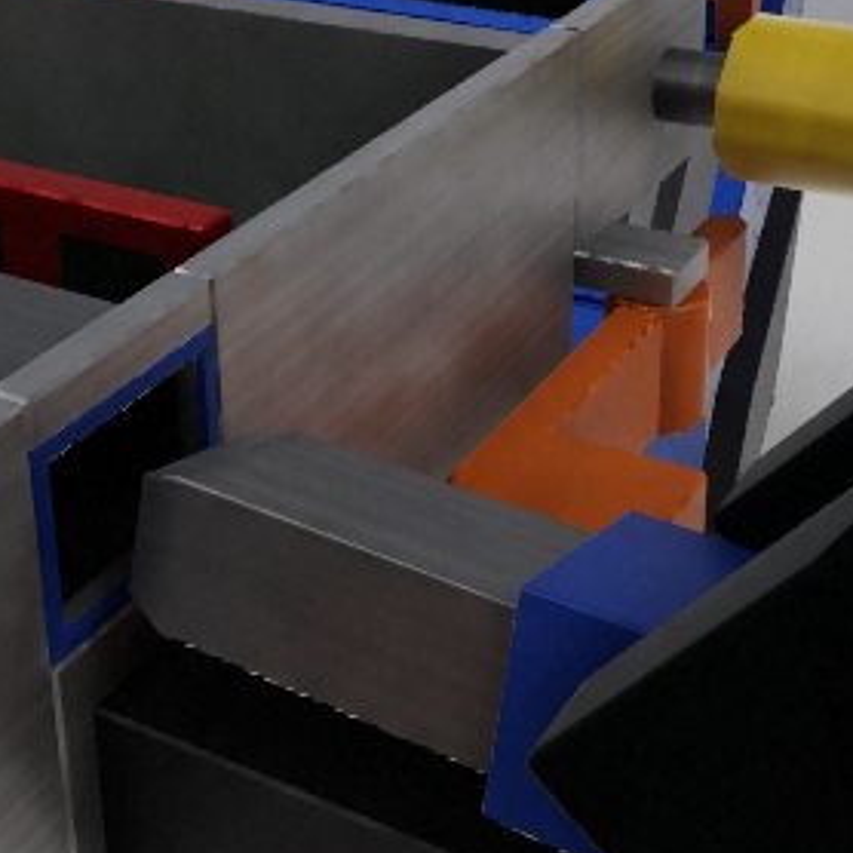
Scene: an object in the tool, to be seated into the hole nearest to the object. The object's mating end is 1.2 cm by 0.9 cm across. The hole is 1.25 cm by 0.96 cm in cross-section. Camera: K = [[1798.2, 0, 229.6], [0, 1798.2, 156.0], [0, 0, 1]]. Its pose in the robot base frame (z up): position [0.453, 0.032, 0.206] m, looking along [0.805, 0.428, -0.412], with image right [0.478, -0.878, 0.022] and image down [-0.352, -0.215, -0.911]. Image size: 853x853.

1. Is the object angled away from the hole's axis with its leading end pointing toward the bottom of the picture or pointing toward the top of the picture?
Up
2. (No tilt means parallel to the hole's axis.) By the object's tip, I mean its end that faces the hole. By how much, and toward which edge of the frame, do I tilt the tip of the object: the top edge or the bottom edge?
2° toward the bottom edge
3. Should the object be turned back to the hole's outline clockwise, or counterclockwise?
counterclockwise
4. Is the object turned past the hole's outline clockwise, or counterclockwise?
clockwise
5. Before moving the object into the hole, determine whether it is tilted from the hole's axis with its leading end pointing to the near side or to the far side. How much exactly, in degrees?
Near side, 1°
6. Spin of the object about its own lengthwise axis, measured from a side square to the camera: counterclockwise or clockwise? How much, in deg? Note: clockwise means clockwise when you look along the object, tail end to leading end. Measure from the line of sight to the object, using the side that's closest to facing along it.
Counterclockwise, 26°
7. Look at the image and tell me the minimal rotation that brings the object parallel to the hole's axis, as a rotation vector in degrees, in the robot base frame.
[-2, 0, 0]
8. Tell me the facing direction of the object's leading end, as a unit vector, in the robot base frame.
[0.10, 0.99, -0.05]
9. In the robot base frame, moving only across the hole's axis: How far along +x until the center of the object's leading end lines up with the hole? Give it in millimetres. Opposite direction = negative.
0
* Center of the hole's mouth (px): (137, 490)
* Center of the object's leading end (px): (185, 511)
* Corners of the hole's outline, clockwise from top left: (57, 466), (197, 364), (207, 512), (73, 624)
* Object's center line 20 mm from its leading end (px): (503, 633)
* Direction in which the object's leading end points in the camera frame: [-0.82, -0.21, 0.53]
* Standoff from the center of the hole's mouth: 3 mm
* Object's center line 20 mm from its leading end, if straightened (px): (504, 618)
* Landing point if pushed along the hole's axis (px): (139, 495)
